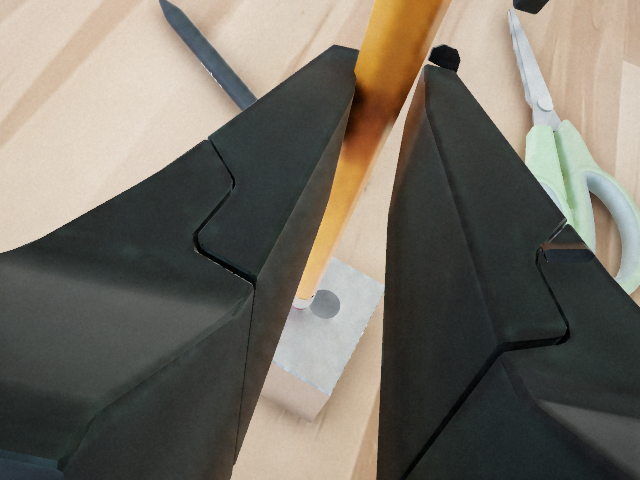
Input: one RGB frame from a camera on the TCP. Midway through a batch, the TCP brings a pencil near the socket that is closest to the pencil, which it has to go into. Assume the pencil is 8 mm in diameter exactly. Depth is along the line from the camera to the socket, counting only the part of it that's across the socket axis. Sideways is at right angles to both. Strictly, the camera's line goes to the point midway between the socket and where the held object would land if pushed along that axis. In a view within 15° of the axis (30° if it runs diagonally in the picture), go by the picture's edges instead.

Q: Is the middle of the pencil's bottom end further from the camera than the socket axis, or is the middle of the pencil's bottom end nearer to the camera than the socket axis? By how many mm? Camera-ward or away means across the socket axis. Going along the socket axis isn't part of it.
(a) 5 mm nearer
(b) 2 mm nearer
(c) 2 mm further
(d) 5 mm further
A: a

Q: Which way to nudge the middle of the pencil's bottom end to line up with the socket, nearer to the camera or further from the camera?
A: further

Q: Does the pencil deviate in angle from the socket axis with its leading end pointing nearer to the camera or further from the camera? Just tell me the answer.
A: further

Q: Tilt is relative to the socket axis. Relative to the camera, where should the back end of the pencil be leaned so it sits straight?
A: Away from the camera

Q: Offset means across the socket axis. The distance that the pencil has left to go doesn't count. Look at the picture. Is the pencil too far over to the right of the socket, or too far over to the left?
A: left

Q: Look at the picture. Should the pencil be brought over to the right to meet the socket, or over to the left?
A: right
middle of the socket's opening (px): x=324, y=303
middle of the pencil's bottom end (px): x=299, y=300
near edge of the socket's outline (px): x=318, y=317
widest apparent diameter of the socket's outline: 32 px
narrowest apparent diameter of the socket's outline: 28 px
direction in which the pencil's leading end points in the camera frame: [-0.11, 0.31, 0.94]
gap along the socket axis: 3 mm
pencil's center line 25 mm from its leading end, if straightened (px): x=314, y=263
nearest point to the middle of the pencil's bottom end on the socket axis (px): x=326, y=299
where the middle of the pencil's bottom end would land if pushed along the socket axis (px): x=297, y=304
